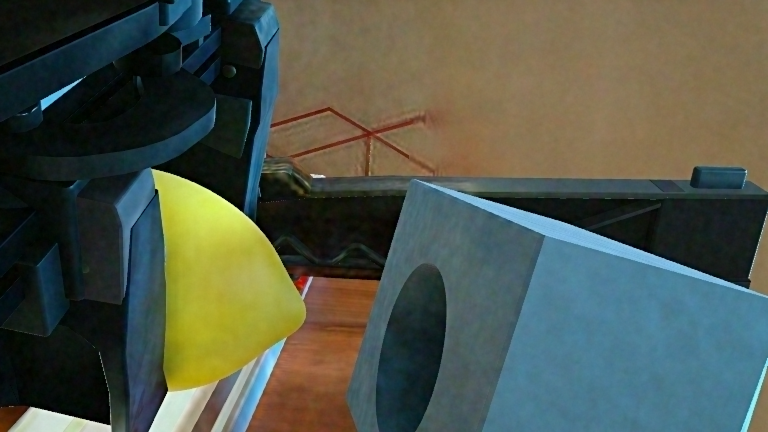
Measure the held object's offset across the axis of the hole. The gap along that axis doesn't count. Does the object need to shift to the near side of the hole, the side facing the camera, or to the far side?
far
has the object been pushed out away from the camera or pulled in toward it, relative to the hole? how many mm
pulled in toward the camera, 5.2 mm
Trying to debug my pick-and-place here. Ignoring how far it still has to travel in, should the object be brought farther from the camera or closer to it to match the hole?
Farther
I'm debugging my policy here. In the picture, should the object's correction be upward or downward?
Downward
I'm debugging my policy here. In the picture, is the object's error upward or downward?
Upward
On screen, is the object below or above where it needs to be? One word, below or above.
above
